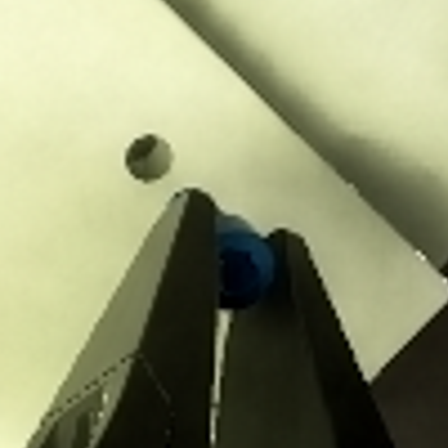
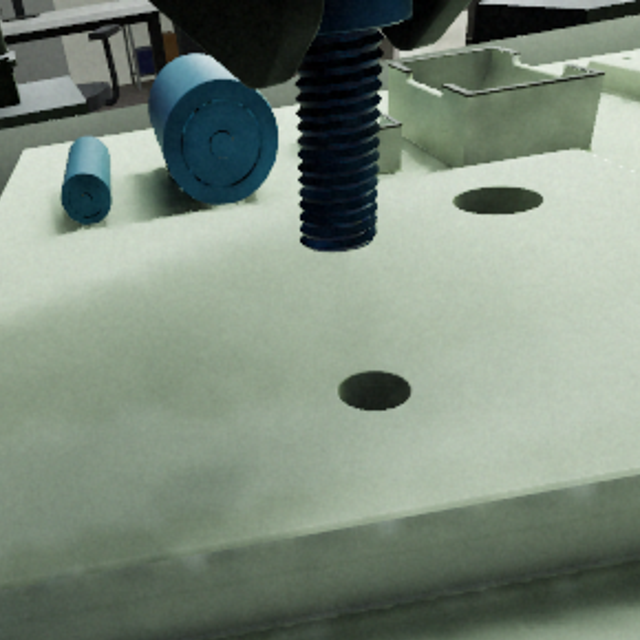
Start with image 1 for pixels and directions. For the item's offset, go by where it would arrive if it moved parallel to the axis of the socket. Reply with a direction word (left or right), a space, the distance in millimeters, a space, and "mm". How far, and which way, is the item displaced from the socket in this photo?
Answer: right 2 mm
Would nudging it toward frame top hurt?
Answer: No
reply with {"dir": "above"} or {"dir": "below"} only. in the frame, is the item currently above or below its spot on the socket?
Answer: {"dir": "below"}
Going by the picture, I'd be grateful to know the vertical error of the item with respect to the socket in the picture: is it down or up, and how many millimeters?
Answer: Down, 3 mm
